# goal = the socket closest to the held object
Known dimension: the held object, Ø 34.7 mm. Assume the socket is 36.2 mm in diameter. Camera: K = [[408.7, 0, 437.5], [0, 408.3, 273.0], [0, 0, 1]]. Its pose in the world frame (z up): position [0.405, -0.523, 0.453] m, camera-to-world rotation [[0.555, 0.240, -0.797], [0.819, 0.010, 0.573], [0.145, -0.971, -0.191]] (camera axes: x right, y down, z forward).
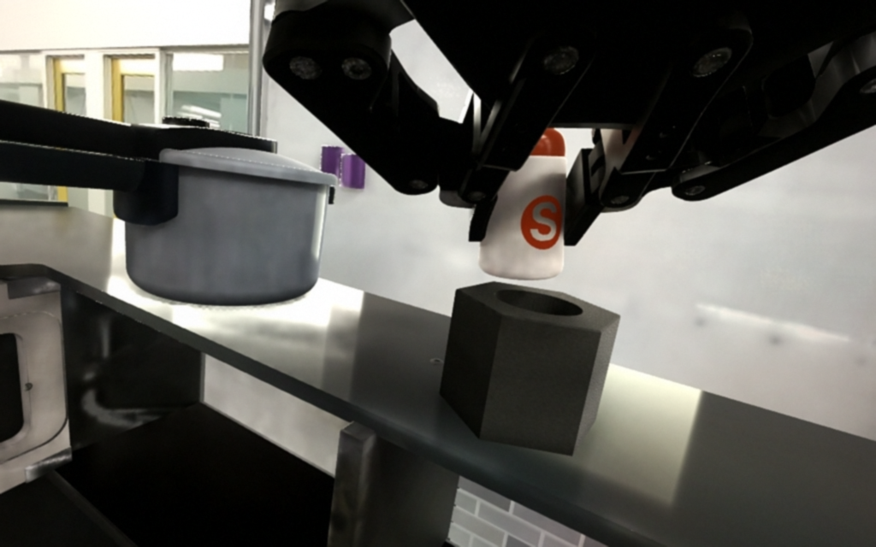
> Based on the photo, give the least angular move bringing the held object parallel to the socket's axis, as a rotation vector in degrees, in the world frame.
[-8, 1, 0]
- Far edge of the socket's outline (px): [538, 293]
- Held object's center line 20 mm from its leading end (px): [522, 223]

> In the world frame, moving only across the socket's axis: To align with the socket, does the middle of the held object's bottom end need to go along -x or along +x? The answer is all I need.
+x
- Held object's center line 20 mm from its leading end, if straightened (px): [528, 224]
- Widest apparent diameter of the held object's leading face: 81 px
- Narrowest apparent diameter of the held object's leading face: 19 px

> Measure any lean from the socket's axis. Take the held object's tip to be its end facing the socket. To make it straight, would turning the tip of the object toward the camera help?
Yes
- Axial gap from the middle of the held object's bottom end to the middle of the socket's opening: 10.7 mm
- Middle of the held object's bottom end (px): [519, 271]
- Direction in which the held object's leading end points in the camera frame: [-0.01, 0.97, 0.25]

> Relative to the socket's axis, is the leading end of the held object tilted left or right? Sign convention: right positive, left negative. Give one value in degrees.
+7

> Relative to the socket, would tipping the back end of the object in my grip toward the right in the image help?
Yes

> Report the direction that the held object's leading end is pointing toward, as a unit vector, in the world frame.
[0.03, 0.14, -0.99]
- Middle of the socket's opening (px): [537, 301]

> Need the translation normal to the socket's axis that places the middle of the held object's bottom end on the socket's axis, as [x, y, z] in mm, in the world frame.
[8.4, 5.0, 0.0]
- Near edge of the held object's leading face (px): [516, 281]
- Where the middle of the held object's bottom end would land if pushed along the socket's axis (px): [514, 296]
